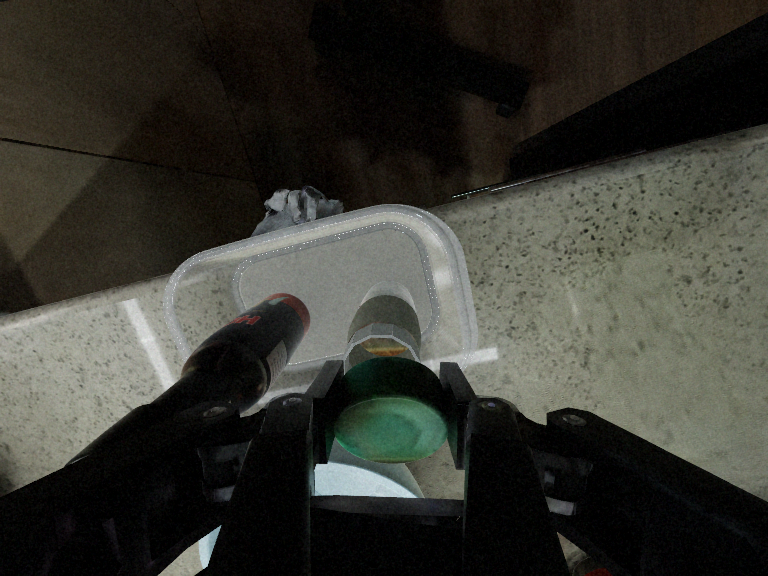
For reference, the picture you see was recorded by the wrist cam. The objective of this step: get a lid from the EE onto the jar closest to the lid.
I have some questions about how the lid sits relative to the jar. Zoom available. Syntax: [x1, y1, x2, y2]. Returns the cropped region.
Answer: [280, 300, 460, 480]
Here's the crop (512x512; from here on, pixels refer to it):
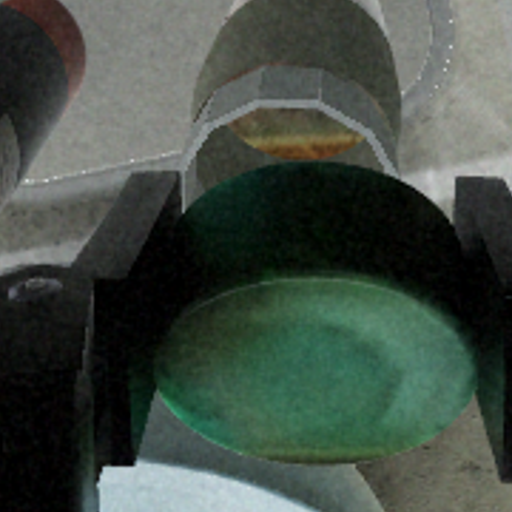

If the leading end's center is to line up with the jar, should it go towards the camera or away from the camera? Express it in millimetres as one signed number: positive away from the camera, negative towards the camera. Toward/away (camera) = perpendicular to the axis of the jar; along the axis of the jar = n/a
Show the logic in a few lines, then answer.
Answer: Leading end at (313, 264), jar at (286, 202)
Gap along the axis ≈ 16.7 mm
Pushed straight on, it lands at (315, 201)
Its miss has a component of 3.4 px towards the camera
Scale that way ≈ 5.59 px/mm
Offset = 3.4 / 5.59 = 0.6 mm
Answer: +0.6

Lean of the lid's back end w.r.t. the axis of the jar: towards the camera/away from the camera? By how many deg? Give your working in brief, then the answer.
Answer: Leading end at (313, 264)
10 mm back along its center line: (312, 327)
If it were straight, that would be at (311, 311)
The difference has a component of 18.5 px away from the camera
At about 6.6 px/mm, that's 18.5 / 6.6 = 2.8 mm
Its back end leans asin(2.8 / 10) = 16° that way, so its leading end points towards the camera
Answer: away, 16°

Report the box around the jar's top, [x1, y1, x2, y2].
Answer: [174, 98, 400, 300]

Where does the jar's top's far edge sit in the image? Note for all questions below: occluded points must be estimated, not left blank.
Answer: (280, 302)

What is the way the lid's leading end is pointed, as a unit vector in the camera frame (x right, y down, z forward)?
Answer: [0.03, -0.52, 0.85]

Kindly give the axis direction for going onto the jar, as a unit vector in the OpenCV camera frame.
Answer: [0.04, -0.26, 0.96]

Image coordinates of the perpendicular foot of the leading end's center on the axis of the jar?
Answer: (280, 266)

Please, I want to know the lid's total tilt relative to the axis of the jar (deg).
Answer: 16°
